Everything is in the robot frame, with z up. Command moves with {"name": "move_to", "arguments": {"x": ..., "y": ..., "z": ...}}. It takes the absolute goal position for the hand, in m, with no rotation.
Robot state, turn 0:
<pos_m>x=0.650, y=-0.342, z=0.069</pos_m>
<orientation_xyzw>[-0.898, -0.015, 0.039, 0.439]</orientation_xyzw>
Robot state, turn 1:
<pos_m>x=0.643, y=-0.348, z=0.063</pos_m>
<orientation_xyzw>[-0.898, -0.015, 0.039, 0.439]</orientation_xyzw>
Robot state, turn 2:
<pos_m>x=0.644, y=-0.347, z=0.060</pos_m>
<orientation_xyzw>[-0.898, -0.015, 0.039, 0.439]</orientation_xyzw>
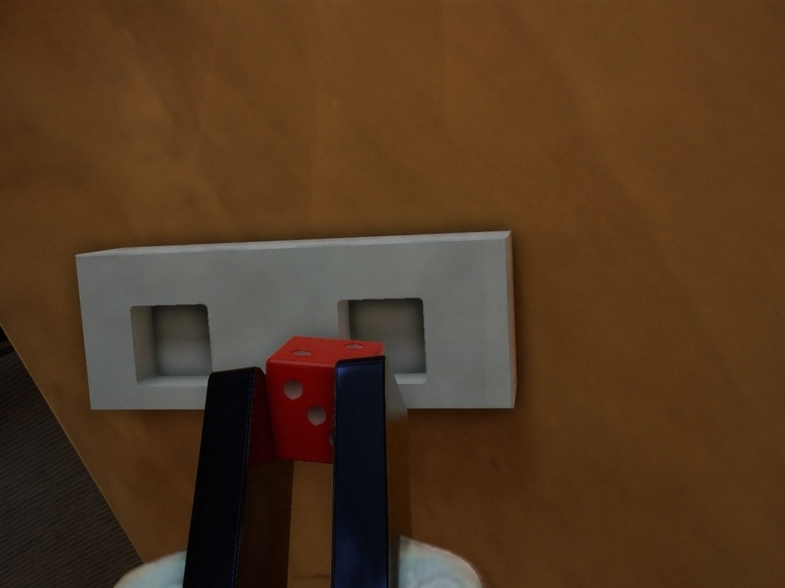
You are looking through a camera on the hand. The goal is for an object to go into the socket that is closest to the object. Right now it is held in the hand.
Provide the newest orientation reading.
[-0.898, -0.015, 0.039, 0.439]

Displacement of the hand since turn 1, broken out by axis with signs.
x=0.001, y=0.001, z=-0.003

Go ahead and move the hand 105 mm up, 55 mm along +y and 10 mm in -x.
{"name": "move_to", "arguments": {"x": 0.634, "y": -0.292, "z": 0.165}}
